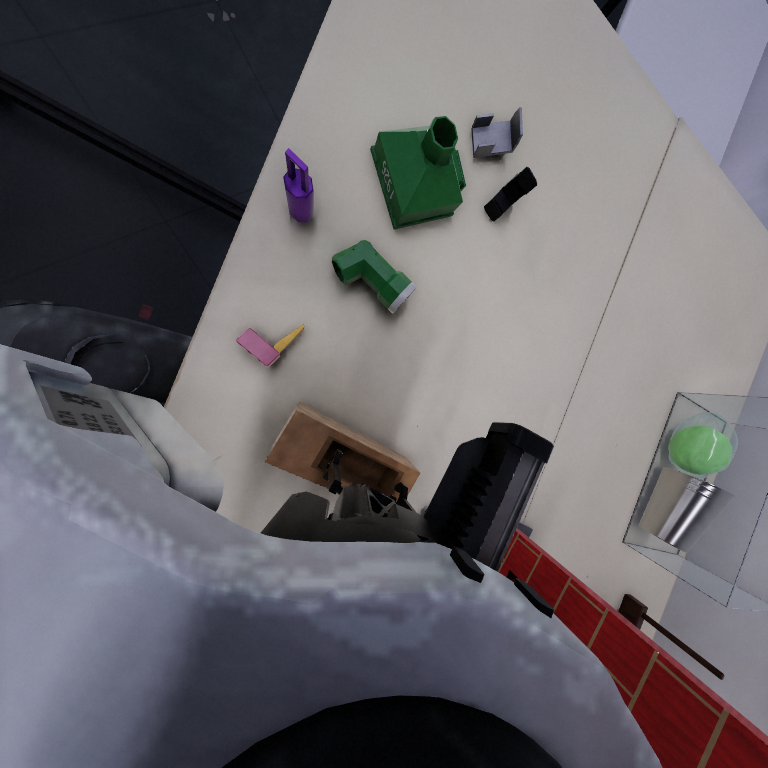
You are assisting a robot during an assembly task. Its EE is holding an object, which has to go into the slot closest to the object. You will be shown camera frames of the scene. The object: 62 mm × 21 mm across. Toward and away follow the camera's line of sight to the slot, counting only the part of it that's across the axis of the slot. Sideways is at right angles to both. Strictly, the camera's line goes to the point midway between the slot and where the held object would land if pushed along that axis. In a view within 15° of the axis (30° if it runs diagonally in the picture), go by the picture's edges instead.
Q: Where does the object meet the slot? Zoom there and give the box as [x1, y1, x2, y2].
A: [260, 400, 430, 570]
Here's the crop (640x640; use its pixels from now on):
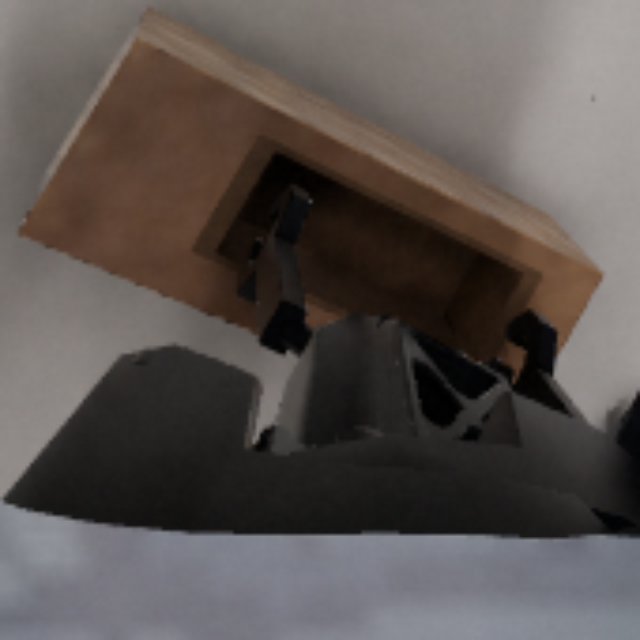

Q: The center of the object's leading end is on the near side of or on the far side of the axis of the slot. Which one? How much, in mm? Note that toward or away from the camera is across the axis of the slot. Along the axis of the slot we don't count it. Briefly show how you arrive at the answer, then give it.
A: Leading end at (391,288), slot at (377,263)
Gap along the axis ≈ 5.9 mm
Pushed straight in, it lands at (386,276)
Its miss has a component of 15.0 px to the far side
Scale that way ≈ 4.22 px/mm
Offset = 15.0 / 4.22 = 3.6 mm
So: 3.6 mm to the far side

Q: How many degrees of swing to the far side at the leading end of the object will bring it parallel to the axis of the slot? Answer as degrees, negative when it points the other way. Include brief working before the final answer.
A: If it were straight, the object would be seen about 29° from end-on
It's seen about 20° from end-on
Its back end leans 29 - 20 = 9° to the near side, so its leading end points to the far side
So: -9
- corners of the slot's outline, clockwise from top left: (275,150), (524,272), (471,366), (214,252)
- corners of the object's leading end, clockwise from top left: (277,197), (526,325), (500,376), (247,249)
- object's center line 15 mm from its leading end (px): (403,313)
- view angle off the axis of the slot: 28°
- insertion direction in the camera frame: [-0.28, -0.10, 0.95]
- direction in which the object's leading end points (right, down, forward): [-0.24, 0.05, 0.97]
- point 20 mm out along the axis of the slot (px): (397,309)
